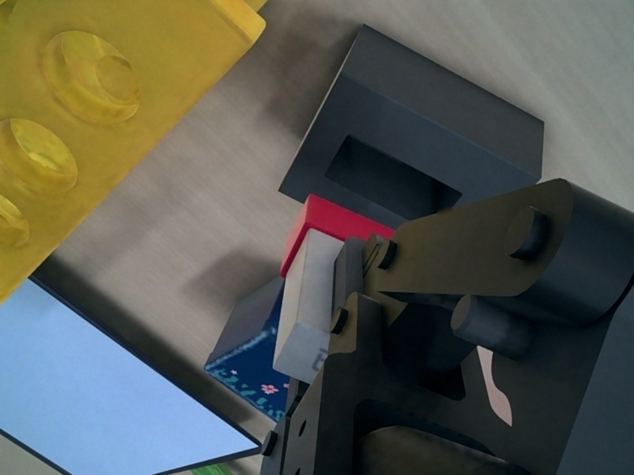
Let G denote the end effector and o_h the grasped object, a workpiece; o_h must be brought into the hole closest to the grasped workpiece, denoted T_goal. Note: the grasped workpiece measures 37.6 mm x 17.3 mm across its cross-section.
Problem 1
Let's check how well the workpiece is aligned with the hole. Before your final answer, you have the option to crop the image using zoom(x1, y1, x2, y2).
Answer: zoom(210, 70, 550, 410)
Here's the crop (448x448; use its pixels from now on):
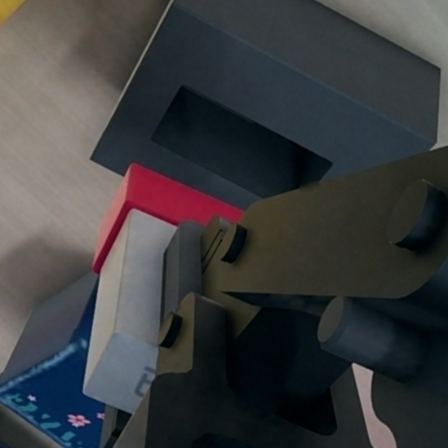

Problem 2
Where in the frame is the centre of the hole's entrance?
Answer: (239, 151)

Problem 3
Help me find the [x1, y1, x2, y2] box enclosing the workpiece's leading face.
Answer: [99, 161, 289, 292]

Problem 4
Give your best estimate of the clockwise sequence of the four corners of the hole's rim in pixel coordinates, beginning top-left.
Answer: (182, 83), (334, 163), (292, 214), (149, 139)

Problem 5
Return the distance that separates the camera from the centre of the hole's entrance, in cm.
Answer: 21.7 cm

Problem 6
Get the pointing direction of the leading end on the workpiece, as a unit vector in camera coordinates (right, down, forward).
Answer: [0.04, -0.41, 0.91]

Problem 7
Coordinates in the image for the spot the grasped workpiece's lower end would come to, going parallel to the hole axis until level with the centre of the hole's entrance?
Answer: (218, 155)

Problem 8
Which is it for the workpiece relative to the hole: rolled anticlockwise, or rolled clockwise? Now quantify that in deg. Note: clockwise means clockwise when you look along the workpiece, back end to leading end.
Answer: Anticlockwise, 1.8°

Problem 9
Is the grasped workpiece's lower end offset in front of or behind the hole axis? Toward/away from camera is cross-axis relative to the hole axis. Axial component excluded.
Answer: Behind

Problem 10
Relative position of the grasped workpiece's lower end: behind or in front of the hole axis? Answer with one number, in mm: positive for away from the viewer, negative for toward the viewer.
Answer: 3

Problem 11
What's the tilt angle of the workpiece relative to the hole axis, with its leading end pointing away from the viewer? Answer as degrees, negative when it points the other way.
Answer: 21.0

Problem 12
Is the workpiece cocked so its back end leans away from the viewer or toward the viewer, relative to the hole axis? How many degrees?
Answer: Toward, 21.0°

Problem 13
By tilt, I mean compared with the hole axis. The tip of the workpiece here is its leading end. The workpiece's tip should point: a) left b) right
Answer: b

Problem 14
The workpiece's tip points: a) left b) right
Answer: a

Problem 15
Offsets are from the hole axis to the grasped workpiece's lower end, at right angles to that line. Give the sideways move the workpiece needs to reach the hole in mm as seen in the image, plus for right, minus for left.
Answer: +5 mm

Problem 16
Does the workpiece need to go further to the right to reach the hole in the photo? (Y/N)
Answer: Y
